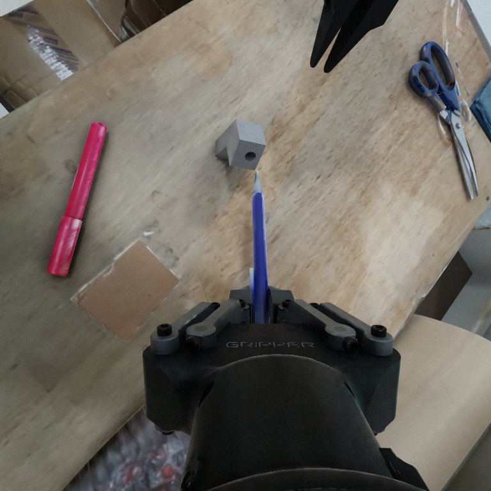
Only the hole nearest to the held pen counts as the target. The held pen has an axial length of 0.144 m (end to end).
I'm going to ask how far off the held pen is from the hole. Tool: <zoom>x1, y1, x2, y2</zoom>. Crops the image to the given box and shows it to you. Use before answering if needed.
<zoom>200, 130, 300, 230</zoom>
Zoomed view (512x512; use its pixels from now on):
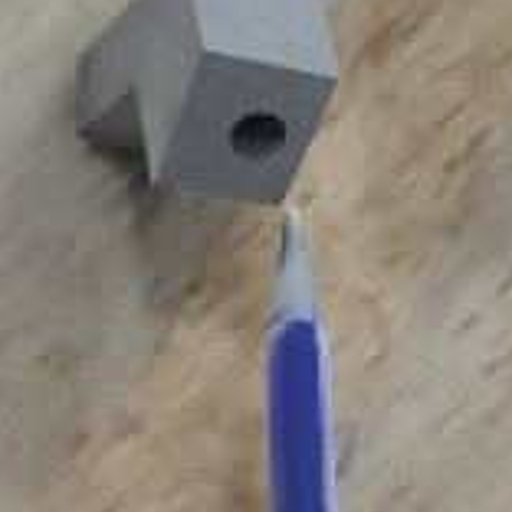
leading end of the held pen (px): [292, 210]
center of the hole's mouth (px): [258, 135]
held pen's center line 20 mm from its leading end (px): [296, 316]
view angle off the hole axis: 39.5°
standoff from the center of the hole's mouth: 25.3 mm
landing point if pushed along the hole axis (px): [269, 109]
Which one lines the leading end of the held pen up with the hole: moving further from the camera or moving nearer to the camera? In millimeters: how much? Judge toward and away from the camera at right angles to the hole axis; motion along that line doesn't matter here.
4.8 mm further
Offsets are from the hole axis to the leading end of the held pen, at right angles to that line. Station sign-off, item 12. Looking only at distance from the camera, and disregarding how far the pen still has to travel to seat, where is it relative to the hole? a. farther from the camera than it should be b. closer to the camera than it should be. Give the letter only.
b
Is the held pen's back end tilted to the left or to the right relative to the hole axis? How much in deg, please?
8.6° left
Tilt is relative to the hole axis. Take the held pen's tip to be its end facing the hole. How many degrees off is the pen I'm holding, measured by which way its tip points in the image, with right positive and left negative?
8.6°
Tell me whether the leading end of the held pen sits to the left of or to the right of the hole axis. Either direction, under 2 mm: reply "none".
right
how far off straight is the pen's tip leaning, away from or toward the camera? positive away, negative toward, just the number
-9.8°
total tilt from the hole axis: 13.0°
